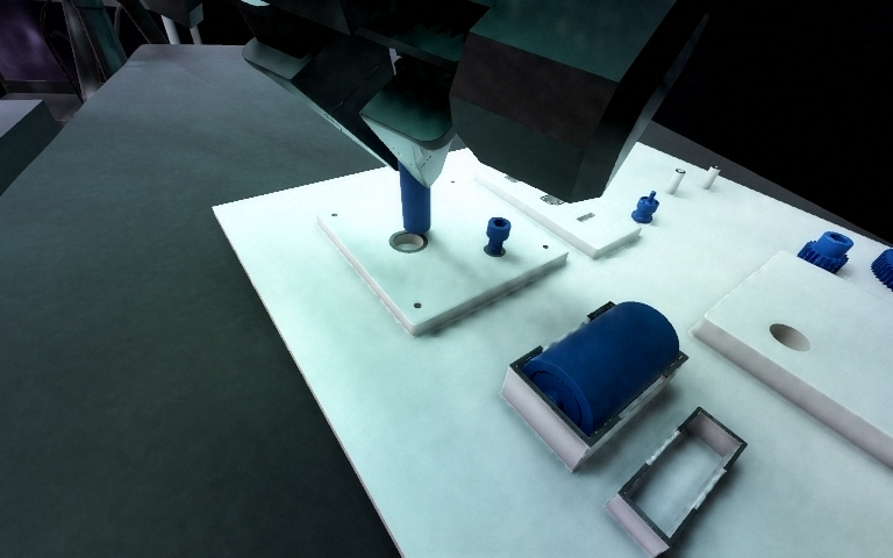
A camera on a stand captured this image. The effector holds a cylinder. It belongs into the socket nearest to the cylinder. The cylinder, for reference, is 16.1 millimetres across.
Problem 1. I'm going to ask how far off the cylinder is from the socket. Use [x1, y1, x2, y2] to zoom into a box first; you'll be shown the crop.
[350, 150, 500, 300]
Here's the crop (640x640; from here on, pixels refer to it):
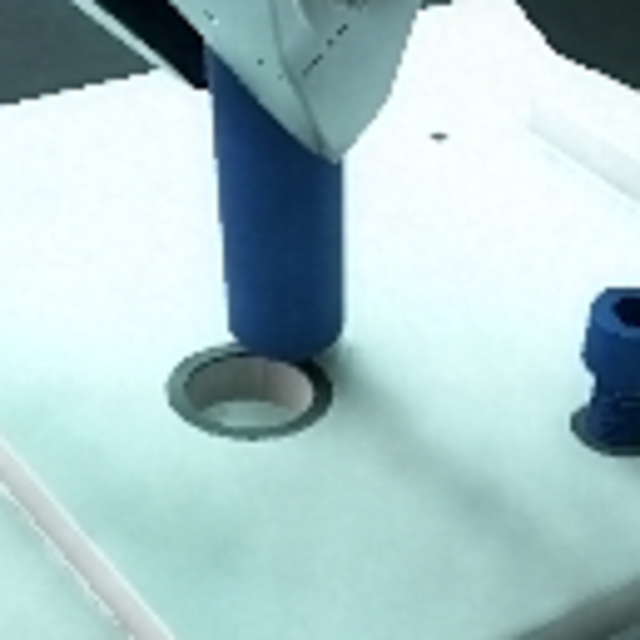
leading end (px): [286, 320]
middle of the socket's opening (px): [249, 389]
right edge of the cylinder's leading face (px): [345, 320]
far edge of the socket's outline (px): [251, 352]
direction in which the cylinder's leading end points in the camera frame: [-0.04, 0.59, 0.81]
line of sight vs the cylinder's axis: 44 deg
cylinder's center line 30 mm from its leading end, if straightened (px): [294, 117]
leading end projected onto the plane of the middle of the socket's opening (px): [285, 348]
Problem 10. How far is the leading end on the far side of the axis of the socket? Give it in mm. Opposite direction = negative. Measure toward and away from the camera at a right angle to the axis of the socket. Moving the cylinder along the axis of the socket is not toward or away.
9.9
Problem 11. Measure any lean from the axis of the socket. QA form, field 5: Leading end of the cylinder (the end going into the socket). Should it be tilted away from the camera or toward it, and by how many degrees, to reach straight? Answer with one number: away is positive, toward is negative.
-13°
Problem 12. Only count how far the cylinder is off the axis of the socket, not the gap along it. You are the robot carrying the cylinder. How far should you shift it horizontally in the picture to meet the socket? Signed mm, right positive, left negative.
-4.6 mm
